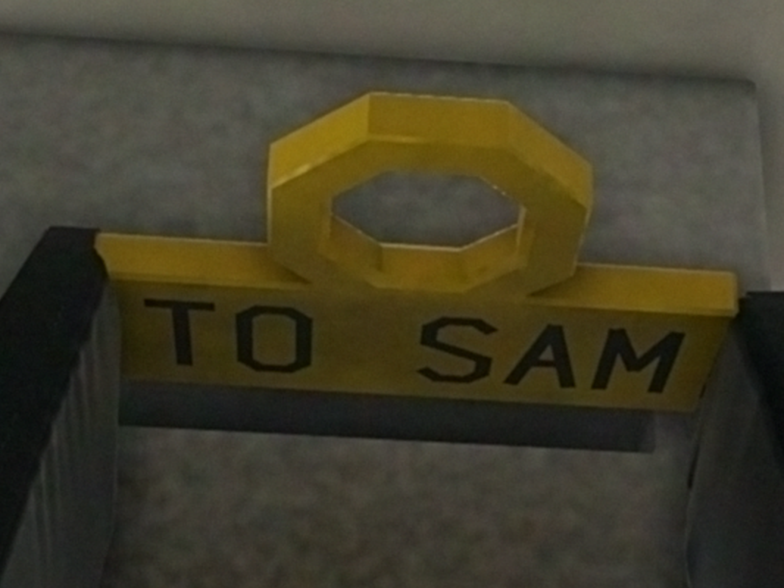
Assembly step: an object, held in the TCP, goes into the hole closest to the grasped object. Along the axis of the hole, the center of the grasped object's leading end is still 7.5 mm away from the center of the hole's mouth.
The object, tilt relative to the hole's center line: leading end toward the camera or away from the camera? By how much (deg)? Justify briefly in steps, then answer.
If it were straight, the object would be seen about 29° from end-on
It's seen about 29° from end-on
Its back end leans 29 - 29 = 0°
=> 0 degrees
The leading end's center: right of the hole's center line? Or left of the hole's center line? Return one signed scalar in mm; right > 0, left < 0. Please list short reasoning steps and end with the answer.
Leading end at [405, 376], hole at [371, 413]
Gap along the axis ≈ 7.5 mm
Pushed straight in, it lands at [399, 416]
Its miss has a component of 29.0 px right
Scale that way ≈ 11.26 px/mm
Offset = 29.0 / 11.26 = 2.6 mm
=> 2.6
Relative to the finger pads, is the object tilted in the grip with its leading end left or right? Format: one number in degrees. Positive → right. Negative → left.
1
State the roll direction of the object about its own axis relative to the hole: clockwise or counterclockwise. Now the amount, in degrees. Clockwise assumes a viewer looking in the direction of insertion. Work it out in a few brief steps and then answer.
Across its leading end, its midline runs from [115, 359] to [690, 393]
Matched to the hole, that would run from [115, 361] to [690, 391]
So it's rolled about 0°
=> 0 degrees
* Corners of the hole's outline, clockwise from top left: [84, 373], [654, 404], [656, 454], [78, 423]
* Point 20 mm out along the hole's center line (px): [383, 298]
